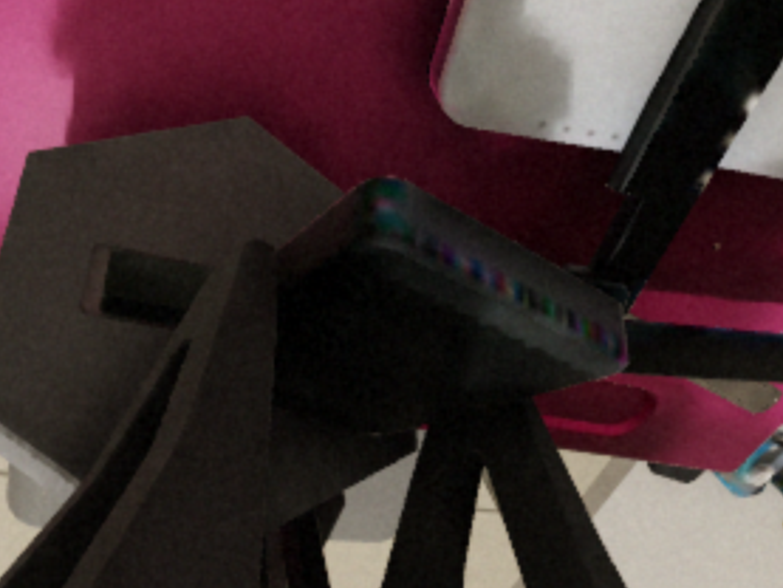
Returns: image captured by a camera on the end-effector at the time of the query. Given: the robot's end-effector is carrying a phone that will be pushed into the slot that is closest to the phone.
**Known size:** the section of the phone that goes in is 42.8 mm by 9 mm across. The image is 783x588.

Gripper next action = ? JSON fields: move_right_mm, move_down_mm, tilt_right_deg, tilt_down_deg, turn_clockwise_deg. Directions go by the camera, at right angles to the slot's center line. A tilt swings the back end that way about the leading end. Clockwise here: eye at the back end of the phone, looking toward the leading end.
{"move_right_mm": -10.4, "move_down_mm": -17.1, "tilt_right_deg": -11, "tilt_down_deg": -1, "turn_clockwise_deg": -6}
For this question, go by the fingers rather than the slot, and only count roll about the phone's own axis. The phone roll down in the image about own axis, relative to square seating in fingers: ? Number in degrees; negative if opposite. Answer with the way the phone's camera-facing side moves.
2
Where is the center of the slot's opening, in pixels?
(229, 304)
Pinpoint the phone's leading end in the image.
(286, 387)
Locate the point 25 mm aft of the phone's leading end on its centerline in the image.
(369, 348)
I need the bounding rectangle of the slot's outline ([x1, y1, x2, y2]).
[98, 249, 339, 354]
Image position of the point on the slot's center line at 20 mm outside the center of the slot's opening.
(258, 257)
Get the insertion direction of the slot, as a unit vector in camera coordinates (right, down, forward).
[-0.37, 0.38, 0.85]
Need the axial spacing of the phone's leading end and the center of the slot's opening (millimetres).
5.2
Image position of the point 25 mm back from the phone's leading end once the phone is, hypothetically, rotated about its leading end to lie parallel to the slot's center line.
(341, 340)
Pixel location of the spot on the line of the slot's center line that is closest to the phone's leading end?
(236, 293)
